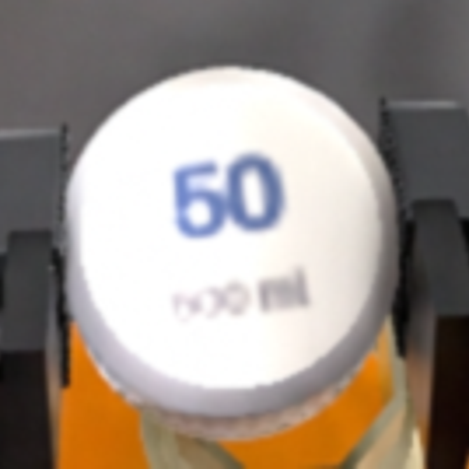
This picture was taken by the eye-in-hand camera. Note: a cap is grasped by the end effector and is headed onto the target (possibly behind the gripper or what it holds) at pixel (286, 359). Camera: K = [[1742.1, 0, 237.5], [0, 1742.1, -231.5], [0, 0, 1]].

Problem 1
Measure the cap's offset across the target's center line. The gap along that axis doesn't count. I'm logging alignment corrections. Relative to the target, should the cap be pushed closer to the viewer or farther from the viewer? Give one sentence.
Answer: It should be pushed closer to the viewer.
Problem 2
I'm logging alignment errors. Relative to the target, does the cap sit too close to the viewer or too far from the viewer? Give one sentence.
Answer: It sits too far from the viewer.
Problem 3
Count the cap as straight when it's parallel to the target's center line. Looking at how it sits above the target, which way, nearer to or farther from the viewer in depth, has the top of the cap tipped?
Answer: Toward the viewer
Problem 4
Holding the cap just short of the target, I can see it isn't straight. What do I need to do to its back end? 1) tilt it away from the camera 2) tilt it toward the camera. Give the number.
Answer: 1
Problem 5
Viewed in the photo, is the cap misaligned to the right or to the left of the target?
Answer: Left
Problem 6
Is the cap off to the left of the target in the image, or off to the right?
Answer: It's off to the left.
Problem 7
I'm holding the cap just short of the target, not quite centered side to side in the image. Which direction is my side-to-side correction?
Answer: Rightward.
